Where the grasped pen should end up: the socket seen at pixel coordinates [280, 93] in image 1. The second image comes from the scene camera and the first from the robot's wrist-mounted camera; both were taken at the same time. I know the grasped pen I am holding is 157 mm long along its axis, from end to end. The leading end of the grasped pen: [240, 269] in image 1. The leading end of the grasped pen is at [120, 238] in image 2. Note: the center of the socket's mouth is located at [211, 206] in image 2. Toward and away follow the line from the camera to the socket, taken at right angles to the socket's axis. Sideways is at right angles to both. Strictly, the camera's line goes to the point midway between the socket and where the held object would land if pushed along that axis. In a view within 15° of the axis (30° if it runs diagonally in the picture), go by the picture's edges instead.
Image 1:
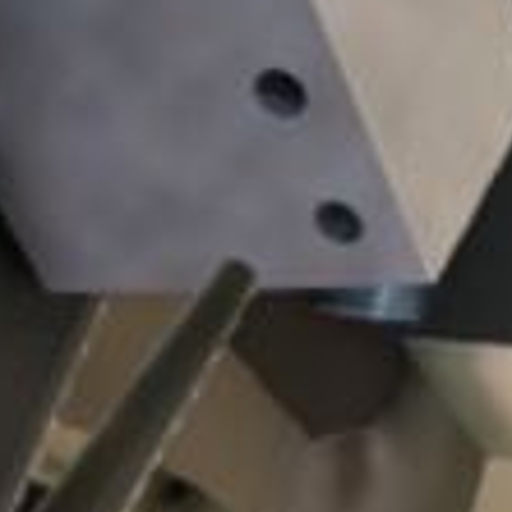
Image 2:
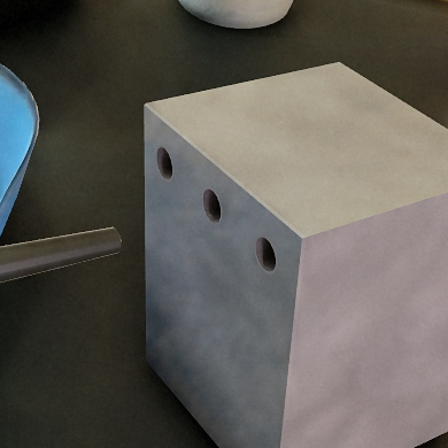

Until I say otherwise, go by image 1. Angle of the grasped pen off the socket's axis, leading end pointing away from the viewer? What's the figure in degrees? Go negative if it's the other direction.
4
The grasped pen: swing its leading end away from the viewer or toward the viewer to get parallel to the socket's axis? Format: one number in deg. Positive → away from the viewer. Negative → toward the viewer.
-4
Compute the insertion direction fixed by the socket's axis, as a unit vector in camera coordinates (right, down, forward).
[0.43, -0.51, 0.74]
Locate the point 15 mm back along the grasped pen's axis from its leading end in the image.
[166, 383]
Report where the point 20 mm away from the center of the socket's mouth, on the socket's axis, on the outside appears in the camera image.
[179, 206]
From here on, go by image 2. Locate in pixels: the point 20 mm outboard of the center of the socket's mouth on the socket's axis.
[103, 236]
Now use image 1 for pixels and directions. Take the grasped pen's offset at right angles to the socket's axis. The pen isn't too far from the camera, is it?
Yes, it is.
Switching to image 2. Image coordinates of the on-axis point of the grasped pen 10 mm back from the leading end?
[59, 252]
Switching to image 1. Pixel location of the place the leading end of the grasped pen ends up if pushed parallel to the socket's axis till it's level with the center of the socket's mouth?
[335, 146]
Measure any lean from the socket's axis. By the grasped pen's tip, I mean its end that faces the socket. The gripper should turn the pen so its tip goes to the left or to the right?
So the tip goes to the right.
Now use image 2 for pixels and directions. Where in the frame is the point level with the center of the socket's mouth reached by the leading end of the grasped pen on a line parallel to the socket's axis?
[234, 206]
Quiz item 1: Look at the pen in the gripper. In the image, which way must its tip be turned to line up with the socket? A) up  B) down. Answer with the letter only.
A
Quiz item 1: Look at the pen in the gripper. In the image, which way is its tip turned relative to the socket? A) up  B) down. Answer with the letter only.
B
